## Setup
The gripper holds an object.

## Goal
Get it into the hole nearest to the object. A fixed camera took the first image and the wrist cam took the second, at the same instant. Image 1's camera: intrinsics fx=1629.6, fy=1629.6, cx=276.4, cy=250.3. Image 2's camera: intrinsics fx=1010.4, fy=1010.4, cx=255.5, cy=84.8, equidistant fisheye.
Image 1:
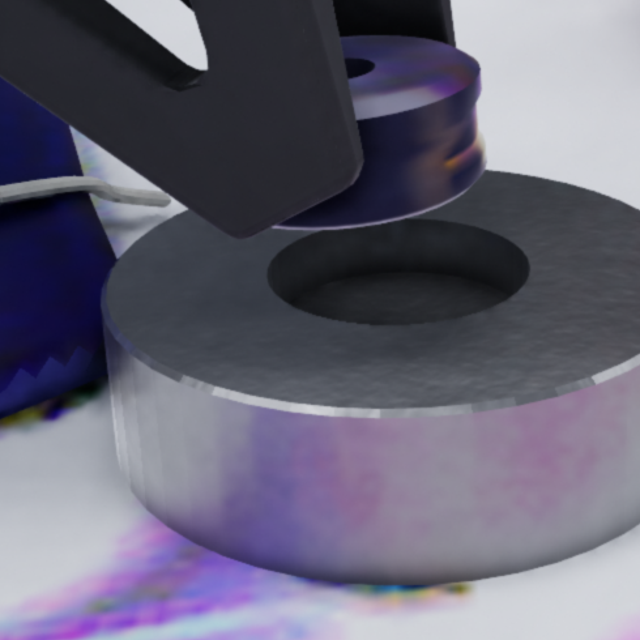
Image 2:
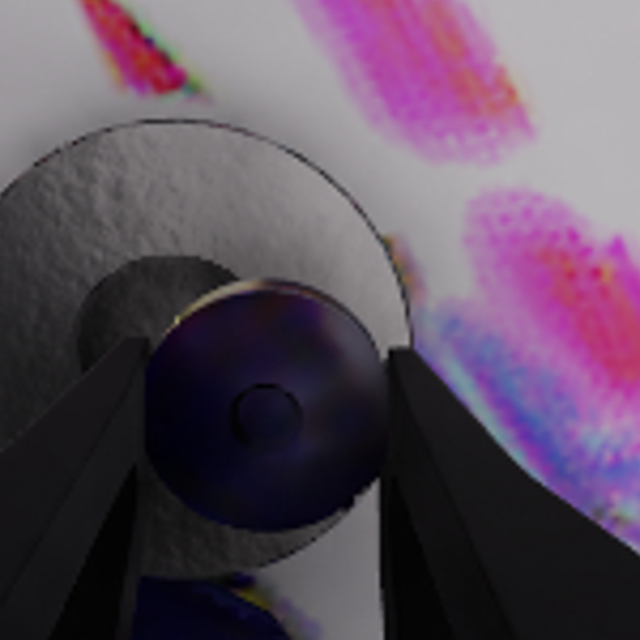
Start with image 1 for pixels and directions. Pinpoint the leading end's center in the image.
(345, 181)
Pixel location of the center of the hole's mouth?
(397, 267)
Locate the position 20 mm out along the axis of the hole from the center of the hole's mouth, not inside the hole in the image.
(392, 90)
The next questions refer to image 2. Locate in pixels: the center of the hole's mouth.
(172, 359)
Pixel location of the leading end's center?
(268, 391)
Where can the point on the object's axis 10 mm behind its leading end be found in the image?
(265, 415)
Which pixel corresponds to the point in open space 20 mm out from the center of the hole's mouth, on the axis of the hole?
(153, 389)
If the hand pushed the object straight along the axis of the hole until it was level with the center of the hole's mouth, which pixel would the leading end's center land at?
(269, 368)
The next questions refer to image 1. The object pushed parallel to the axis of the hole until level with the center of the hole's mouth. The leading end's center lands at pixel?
(350, 317)
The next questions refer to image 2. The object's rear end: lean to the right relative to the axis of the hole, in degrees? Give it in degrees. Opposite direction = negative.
-0.4
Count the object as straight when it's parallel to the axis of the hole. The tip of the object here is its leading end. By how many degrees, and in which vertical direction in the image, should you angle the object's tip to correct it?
3.4° down
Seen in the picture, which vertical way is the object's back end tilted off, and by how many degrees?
Down, 3.4°
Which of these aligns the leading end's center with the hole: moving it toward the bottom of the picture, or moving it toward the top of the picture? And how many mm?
Up, 1.1 mm
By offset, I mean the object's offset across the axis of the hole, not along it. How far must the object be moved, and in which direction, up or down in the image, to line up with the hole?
1.1 mm up
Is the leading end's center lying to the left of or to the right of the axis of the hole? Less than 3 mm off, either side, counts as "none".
Right
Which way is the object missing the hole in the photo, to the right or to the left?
It's missing it to the right.
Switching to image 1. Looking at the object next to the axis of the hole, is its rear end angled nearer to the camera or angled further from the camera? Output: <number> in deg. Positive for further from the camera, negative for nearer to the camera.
1.4
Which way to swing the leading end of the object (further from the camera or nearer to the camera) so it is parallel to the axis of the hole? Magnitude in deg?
Further, 1.4 degrees
